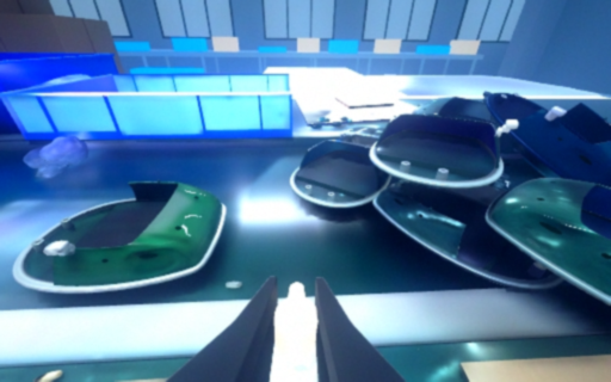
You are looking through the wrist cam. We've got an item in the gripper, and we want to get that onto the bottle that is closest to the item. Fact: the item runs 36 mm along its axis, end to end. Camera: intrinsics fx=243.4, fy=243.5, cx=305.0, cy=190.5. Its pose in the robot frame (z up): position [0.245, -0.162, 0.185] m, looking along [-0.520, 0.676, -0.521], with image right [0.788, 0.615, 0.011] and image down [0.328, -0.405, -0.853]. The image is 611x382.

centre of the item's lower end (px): (295, 338)
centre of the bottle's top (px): (300, 358)
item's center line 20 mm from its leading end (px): (294, 312)
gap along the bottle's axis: 12 mm
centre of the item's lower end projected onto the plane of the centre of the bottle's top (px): (296, 353)
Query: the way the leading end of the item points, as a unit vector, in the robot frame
[-0.03, 0.04, -1.00]
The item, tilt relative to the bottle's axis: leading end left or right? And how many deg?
0.4° right
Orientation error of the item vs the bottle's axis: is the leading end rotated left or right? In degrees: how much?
0.4° right
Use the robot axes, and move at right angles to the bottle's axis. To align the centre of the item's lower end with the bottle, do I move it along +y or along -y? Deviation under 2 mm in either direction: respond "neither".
neither
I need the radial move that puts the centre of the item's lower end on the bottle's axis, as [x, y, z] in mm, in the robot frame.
[2.9, -0.4, 0.0]
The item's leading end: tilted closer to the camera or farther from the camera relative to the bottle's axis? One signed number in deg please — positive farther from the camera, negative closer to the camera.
3.0
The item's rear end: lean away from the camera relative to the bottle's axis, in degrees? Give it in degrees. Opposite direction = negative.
-3.0
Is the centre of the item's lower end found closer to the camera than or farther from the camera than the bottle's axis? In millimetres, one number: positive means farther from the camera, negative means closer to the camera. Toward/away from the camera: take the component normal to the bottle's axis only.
2
